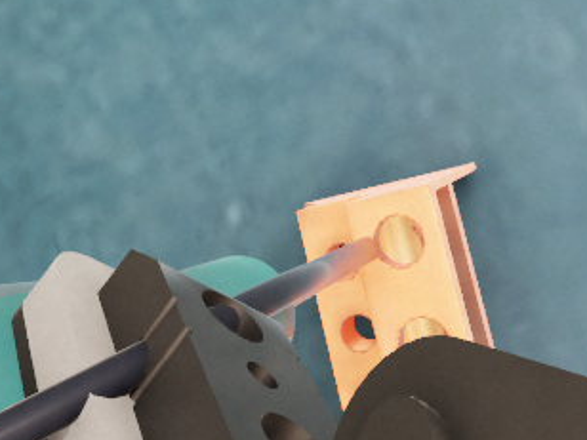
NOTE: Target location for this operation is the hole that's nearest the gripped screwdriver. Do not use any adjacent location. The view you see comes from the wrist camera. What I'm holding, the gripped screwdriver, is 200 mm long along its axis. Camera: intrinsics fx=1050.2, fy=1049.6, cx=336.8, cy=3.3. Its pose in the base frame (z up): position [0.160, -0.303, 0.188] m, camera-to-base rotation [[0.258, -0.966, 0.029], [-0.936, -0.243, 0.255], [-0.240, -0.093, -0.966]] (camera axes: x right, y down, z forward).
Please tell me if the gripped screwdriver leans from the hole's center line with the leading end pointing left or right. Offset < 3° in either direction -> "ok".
ok
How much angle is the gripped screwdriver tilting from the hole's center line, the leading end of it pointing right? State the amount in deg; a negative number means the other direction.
+1.1
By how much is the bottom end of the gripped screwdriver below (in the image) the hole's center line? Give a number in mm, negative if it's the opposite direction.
0
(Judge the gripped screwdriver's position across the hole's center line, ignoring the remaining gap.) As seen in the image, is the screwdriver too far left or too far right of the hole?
Too far left
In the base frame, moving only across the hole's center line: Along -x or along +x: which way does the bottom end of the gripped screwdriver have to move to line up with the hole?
+x
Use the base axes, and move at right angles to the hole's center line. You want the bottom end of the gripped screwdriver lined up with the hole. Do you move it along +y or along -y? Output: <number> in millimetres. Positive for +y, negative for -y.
-4
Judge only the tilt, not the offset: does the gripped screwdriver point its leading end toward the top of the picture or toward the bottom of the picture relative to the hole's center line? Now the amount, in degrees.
0.8° down
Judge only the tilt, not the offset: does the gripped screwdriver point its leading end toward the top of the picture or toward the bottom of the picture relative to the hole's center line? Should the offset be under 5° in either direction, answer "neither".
neither
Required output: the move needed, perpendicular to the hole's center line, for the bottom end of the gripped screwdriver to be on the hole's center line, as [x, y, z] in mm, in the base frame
[0.9, -3.8, 0.0]
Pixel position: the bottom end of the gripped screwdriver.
(375, 245)
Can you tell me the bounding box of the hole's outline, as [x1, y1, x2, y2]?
[373, 215, 423, 267]
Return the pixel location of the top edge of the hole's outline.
(398, 215)
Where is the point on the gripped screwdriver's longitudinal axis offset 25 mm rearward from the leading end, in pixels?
(350, 258)
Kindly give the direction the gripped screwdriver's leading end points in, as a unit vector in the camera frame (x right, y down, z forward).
[0.26, 0.11, 0.96]
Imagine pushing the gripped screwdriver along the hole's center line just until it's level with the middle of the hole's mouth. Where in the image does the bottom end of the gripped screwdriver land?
(382, 240)
